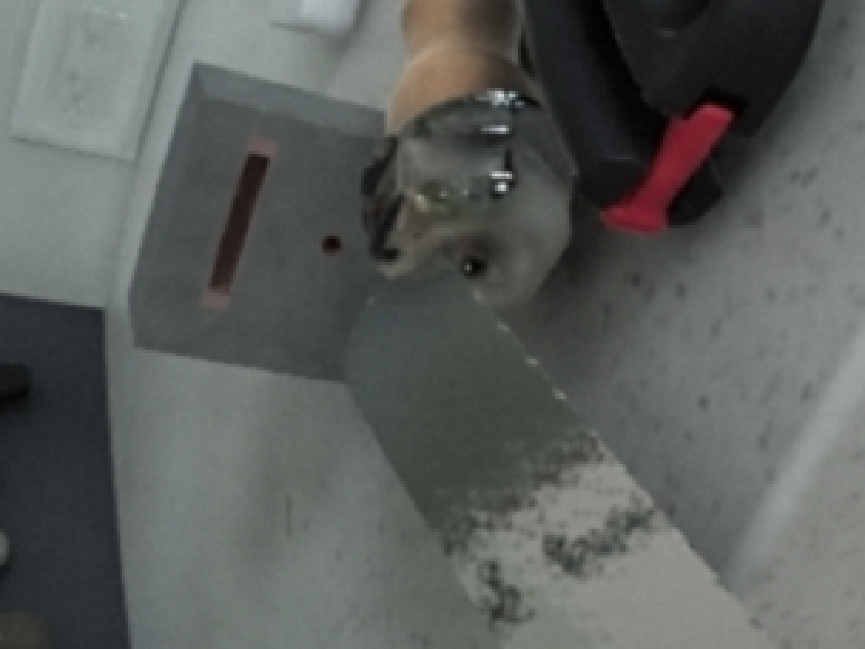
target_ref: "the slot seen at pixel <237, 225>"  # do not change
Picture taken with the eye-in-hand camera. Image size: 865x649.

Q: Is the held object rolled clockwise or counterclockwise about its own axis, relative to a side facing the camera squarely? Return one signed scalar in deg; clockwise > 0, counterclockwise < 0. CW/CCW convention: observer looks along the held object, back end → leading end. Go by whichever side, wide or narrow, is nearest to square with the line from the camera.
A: -23
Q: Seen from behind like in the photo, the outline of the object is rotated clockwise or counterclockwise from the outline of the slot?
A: clockwise
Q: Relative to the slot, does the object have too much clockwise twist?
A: Yes.
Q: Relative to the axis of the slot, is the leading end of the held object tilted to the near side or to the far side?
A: Near side
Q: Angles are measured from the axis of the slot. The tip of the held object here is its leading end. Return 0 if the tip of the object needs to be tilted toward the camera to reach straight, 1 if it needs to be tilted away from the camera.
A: 1
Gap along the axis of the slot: 59.5 mm
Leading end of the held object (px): (375, 293)
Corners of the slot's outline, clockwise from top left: (248, 151), (271, 157), (228, 295), (206, 291)
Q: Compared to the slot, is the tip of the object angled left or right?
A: Left.
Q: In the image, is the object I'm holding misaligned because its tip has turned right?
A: No
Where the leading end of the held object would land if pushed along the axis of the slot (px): (312, 173)
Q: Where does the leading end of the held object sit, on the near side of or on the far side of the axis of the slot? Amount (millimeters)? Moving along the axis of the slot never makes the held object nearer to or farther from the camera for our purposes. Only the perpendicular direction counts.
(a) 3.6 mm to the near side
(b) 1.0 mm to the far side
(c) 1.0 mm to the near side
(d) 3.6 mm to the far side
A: a
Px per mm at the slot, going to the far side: 4.3
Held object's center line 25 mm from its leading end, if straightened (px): (413, 362)
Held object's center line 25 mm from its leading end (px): (429, 372)
